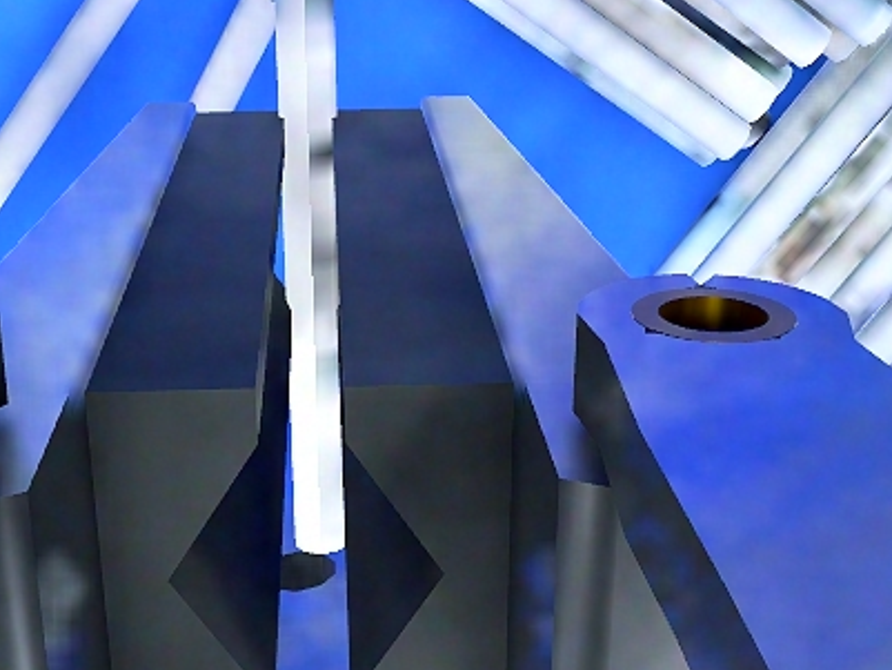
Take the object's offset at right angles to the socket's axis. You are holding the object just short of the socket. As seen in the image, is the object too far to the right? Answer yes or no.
Yes
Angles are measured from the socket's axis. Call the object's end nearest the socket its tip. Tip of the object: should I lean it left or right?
Right.
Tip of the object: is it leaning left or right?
Left.
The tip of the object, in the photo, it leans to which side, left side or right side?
left
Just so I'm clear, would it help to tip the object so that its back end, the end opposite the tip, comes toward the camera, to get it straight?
Yes
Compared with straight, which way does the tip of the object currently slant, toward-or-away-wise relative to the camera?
Toward the camera
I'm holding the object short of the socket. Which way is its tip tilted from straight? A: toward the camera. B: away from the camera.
A
